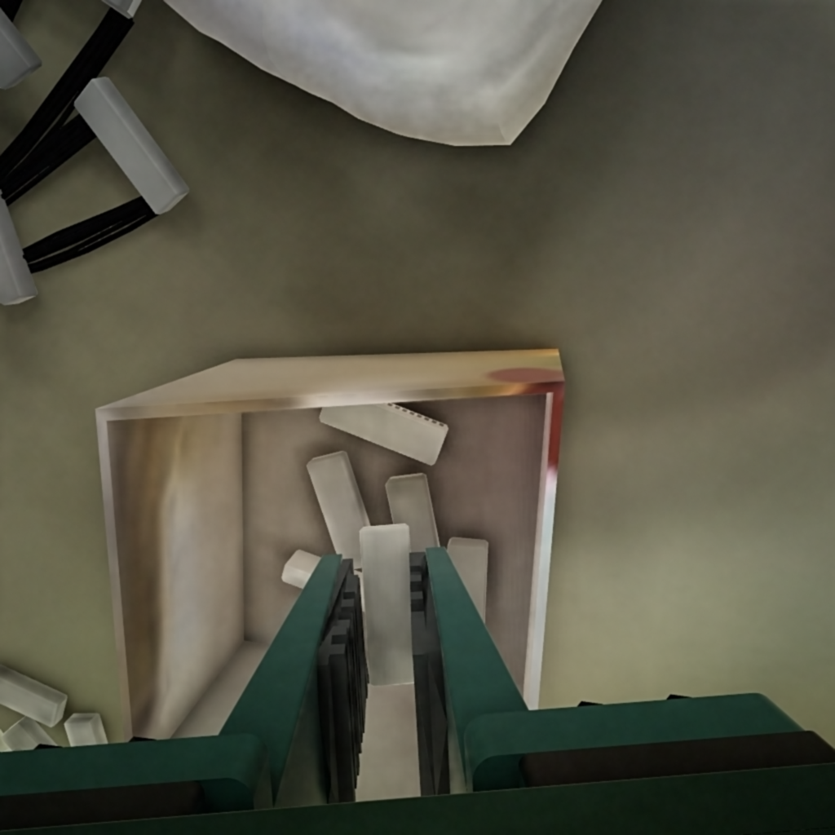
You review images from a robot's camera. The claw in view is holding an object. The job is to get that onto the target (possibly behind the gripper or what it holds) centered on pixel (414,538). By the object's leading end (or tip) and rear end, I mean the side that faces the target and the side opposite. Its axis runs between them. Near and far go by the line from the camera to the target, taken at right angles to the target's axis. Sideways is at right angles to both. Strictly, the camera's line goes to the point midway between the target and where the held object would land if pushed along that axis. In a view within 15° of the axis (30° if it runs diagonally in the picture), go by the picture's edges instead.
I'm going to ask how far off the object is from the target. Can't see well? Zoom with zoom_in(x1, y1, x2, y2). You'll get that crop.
zoom_in(300, 420, 640, 760)
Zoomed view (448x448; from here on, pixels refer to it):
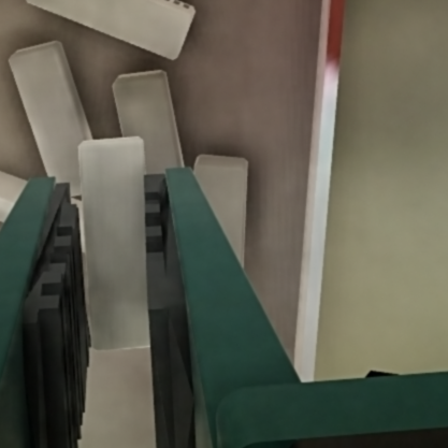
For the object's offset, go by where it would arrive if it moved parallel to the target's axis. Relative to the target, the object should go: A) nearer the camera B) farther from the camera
B
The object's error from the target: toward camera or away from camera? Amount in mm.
Toward camera, 1.2 mm.
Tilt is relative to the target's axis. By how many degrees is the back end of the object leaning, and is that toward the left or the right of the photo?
1.6°, toward the right.
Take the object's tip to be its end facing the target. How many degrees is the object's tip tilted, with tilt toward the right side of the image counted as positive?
-1.6°
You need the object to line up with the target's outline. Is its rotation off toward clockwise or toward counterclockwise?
It's off toward clockwise.
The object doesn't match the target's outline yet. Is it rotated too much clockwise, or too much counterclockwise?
It's rotated too much clockwise.
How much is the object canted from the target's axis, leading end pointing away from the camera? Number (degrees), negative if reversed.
23.6
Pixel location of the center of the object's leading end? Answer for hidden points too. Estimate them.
(118, 238)
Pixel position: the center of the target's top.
(151, 155)
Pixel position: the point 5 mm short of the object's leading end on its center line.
(117, 242)
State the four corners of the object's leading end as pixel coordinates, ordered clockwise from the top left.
(80, 140), (142, 135), (158, 337), (93, 343)
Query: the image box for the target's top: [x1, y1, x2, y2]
[109, 76, 191, 230]
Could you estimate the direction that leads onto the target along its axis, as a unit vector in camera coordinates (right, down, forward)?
[0.17, -0.24, 0.95]
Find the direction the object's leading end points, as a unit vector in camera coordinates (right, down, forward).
[-0.01, 0.12, 0.99]
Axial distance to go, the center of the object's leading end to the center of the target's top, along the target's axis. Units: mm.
34.2 mm
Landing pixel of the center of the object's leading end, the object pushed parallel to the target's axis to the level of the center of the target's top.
(155, 151)
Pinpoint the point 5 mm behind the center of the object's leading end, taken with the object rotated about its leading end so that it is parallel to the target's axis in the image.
(111, 254)
